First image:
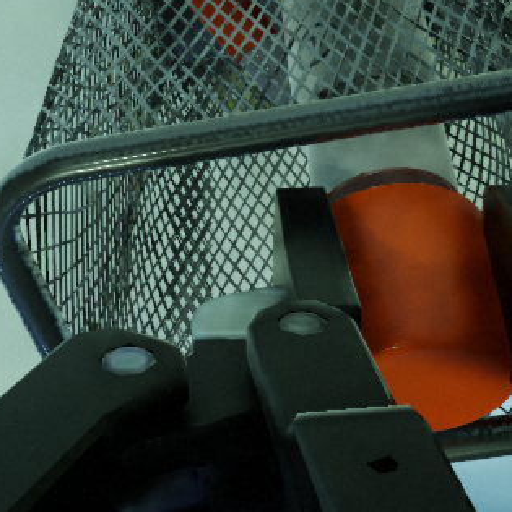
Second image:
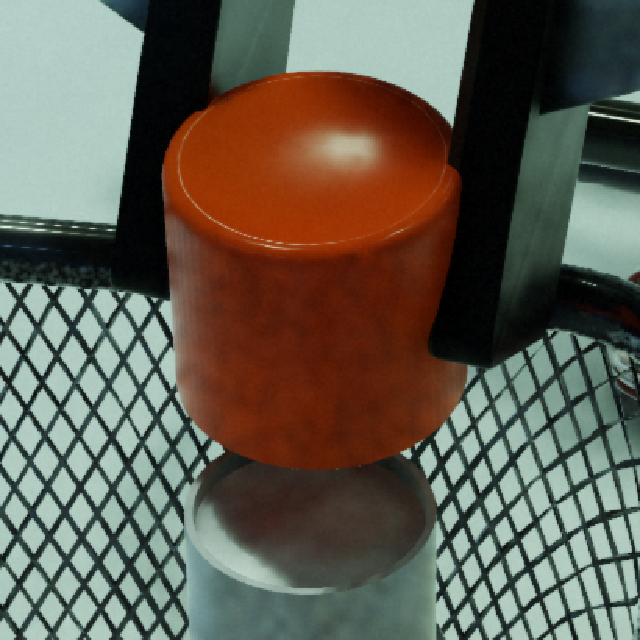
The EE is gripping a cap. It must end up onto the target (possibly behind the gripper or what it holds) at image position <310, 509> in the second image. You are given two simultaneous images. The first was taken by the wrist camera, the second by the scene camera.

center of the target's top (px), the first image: [389, 216]
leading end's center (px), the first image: [393, 236]
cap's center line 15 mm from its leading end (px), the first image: [408, 325]
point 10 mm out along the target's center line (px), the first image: [398, 266]
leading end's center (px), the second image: [321, 371]
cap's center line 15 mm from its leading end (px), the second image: [316, 247]
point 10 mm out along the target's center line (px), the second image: [308, 425]
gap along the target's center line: 10 mm
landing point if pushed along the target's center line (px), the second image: [322, 456]
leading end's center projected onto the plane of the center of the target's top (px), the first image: [383, 185]
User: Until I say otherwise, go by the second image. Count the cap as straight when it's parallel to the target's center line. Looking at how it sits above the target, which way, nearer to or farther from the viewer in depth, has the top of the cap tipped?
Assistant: Toward the viewer
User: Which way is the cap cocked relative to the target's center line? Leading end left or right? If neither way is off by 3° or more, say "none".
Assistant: none
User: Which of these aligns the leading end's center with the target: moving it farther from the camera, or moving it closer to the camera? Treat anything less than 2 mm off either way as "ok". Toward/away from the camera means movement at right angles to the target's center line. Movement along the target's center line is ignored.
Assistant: closer
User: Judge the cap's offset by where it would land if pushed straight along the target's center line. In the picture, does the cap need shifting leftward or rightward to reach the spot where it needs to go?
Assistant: It needs shifting leftward.
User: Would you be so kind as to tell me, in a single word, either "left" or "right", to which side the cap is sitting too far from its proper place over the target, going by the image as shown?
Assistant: right
